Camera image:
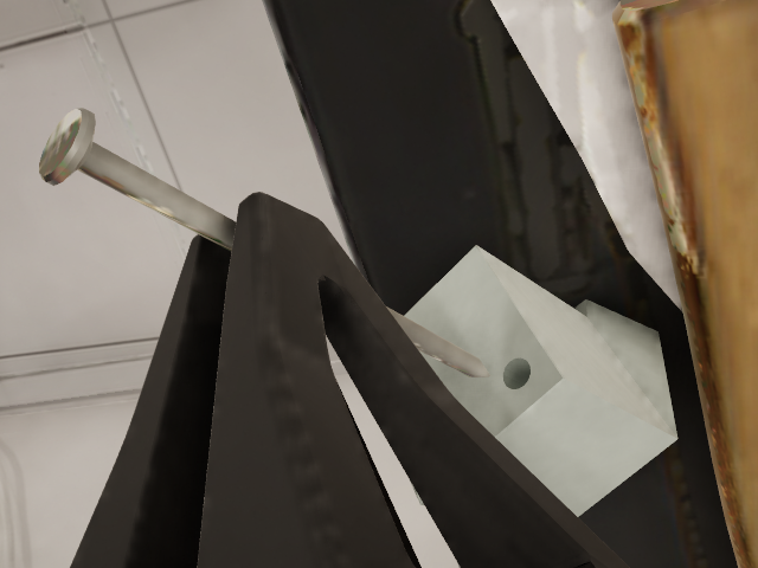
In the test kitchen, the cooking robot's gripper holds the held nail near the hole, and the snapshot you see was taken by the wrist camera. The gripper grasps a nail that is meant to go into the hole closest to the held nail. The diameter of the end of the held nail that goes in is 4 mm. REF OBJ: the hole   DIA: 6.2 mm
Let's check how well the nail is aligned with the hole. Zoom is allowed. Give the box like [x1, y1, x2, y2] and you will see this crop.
[380, 300, 560, 480]
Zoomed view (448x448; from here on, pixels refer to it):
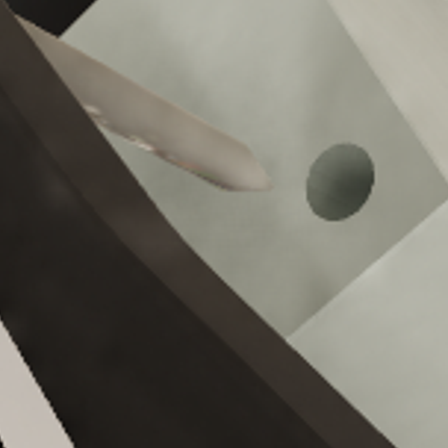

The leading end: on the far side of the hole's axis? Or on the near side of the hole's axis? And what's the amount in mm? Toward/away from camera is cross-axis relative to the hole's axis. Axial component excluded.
far side, 2.8 mm

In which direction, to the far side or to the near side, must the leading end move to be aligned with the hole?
near side

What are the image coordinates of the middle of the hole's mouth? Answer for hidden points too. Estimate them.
(339, 181)

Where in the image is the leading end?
(268, 186)

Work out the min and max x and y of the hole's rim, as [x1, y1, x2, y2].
[305, 143, 374, 220]

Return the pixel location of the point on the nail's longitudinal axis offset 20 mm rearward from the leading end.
(102, 95)

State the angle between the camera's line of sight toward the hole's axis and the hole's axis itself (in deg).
38°

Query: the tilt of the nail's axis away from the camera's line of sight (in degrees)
40°

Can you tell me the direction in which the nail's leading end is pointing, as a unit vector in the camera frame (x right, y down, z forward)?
[0.66, 0.39, 0.64]

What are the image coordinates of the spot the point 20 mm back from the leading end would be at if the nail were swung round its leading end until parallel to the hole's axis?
(99, 105)

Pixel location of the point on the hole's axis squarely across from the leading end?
(310, 167)

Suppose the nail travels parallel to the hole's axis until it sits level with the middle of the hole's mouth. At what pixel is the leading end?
(297, 200)
